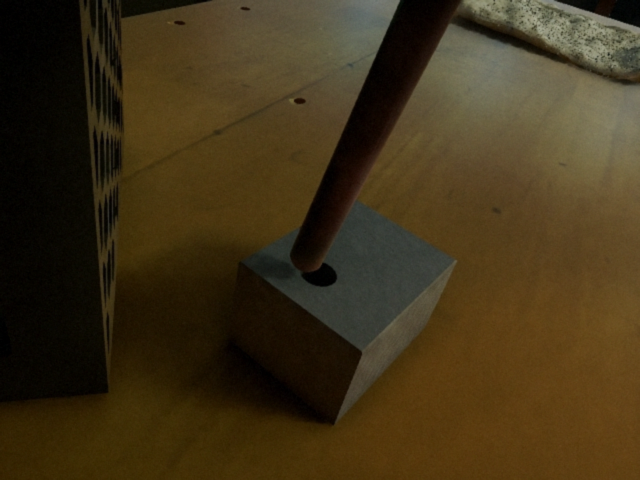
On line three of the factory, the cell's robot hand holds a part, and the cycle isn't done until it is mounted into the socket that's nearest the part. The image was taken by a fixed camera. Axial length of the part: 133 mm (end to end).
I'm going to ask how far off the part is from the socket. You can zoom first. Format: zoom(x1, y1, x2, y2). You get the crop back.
zoom(210, 180, 380, 350)
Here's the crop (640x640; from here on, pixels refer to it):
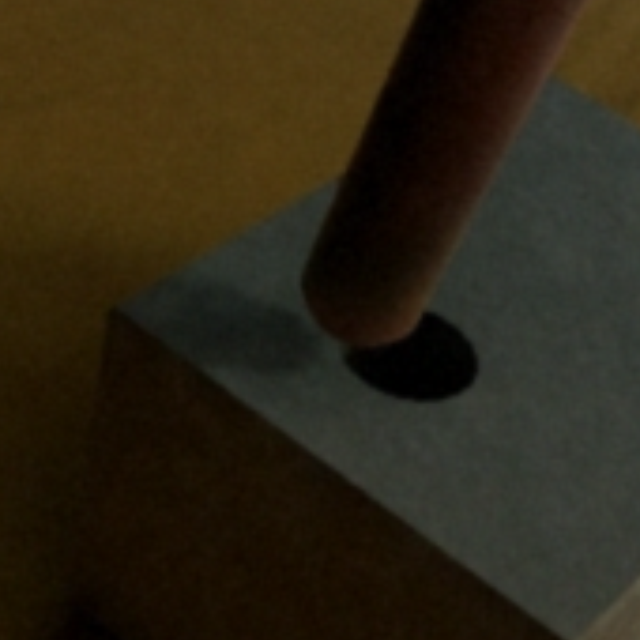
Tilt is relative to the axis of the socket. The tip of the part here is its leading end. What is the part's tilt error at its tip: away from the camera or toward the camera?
The tip is off by 11° away from the camera.
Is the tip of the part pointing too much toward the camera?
No
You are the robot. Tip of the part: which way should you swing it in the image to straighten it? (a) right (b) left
a
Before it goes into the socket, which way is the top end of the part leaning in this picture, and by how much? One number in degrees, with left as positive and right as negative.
-8°
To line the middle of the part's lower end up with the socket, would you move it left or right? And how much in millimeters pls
Right, 5 mm
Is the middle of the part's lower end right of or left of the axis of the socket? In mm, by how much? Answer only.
Left, 5 mm
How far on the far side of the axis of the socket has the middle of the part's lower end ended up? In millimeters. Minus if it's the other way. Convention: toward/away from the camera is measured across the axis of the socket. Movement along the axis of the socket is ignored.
-1
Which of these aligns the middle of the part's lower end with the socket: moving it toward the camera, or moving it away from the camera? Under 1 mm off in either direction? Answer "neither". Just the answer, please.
Away
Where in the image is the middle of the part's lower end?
(352, 308)
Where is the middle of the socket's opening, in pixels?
(407, 351)
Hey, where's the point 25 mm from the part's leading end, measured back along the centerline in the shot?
(459, 86)
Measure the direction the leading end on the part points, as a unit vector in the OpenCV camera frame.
[-0.30, 0.60, 0.74]
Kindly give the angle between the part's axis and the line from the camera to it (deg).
39°
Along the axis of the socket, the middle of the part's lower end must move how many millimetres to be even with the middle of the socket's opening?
4 mm
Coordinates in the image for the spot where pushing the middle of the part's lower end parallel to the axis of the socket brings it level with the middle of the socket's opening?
(343, 346)
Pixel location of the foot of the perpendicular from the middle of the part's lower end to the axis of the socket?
(418, 313)
